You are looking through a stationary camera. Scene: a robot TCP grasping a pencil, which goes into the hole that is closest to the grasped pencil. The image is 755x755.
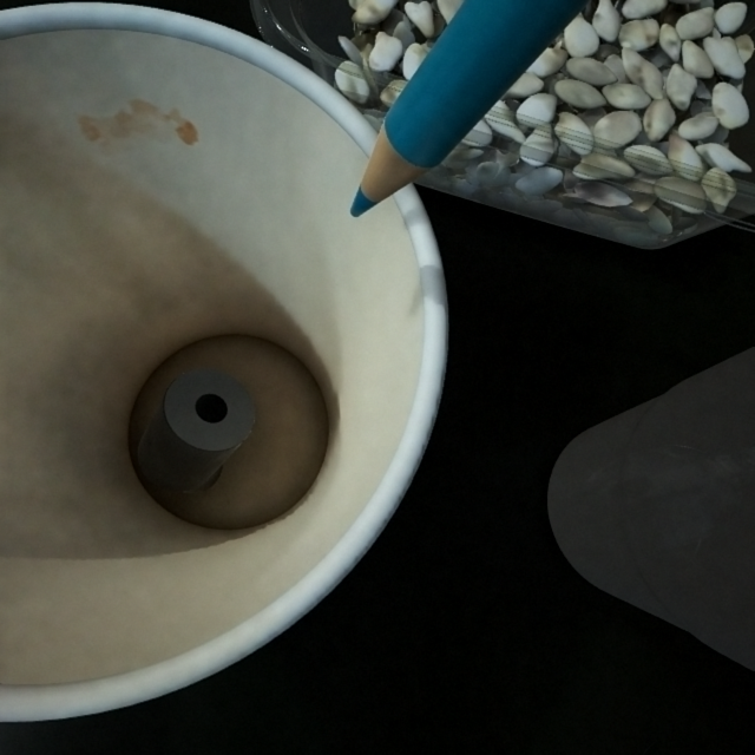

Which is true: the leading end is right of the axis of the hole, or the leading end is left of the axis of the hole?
Left
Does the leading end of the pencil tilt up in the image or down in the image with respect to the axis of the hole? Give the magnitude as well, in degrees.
13° up
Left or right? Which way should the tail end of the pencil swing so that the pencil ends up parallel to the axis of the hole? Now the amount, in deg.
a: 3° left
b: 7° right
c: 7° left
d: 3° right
d
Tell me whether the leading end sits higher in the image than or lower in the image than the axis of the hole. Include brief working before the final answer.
Leading end at (353, 213), hole at (211, 408)
Gap along the axis ≈ 74.7 mm
Pushed straight in, it lands at (191, 440)
Its miss has a component of 35.8 px down in the image
Scale that way ≈ 3.99 px/mm
Offset = 35.8 / 3.99 = 9.0 mm
Final answer: Lower
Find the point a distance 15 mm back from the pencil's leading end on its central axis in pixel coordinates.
(419, 131)
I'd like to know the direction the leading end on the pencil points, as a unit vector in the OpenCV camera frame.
[-0.46, 0.26, 0.85]
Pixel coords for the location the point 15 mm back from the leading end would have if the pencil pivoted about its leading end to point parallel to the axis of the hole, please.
(427, 111)
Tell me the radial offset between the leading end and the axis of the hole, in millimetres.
9.5
